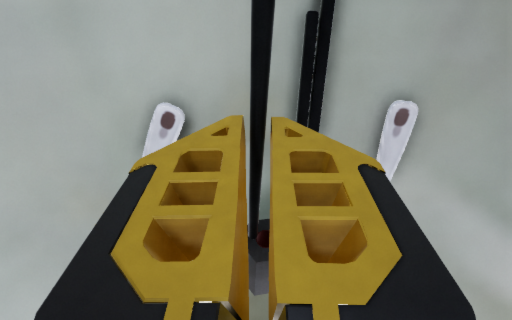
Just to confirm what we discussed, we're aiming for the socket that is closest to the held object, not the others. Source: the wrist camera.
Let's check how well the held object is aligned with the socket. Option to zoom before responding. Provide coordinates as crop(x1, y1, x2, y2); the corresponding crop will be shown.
crop(180, 170, 280, 270)
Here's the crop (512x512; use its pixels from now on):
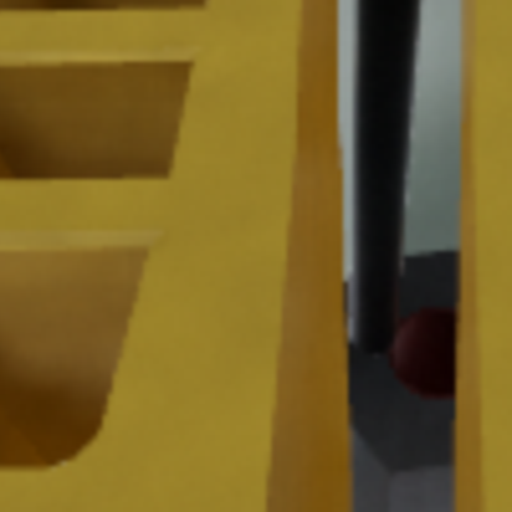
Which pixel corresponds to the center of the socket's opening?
(439, 352)
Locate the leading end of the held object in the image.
(373, 342)
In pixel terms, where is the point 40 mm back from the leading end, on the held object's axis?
(387, 34)
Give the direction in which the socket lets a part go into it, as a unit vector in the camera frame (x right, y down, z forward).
[-0.03, 0.70, 0.71]
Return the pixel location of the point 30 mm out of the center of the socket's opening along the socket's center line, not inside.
(458, 167)
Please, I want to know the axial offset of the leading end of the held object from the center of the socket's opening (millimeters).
1 mm
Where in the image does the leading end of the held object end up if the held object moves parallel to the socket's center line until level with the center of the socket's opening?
(373, 349)
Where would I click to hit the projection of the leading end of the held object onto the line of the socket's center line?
(439, 344)
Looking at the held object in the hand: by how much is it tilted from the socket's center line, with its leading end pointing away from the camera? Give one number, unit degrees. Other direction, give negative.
-6
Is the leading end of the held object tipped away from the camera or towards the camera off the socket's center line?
Towards
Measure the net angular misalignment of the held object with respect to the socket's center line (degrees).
6°
